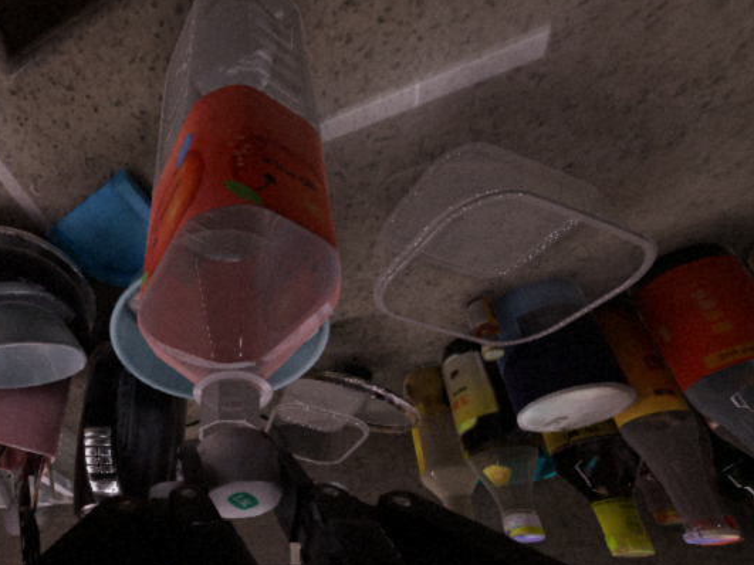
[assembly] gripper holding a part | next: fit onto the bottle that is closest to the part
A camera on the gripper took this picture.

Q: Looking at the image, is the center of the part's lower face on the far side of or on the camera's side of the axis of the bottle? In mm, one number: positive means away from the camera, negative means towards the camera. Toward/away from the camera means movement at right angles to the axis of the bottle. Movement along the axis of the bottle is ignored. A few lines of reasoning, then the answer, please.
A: Leading end at (235, 451), bottle at (229, 435)
Gap along the axis ≈ 7.4 mm
Pushed straight on, it lands at (235, 434)
Its miss has a component of 0.6 px towards the camera
Scale that way ≈ 1.15 px/mm
Offset = 0.6 / 1.15 = 0.5 mm
Final answer: -0.5
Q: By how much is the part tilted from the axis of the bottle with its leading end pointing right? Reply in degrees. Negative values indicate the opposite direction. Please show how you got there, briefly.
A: Leading end at (235, 451)
20 mm back along its center line: (242, 496)
If it were straight, that would be at (235, 499)
The difference has a component of 7.1 px right
At about 2.76 px/mm, that's 7.1 / 2.76 = 2.6 mm
Its tail end leans asin(2.6 / 20) = 7° that way, so its leading end points left
Final answer: -7
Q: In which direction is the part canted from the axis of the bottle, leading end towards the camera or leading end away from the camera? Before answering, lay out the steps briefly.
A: If it were straight, the part would be seen about 65° from end-on
It's seen about 56° from end-on
Its tail end leans 65 - 56 = 9° towards the camera, so its leading end points away from the camera
Final answer: away
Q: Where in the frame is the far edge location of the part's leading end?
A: (235, 472)
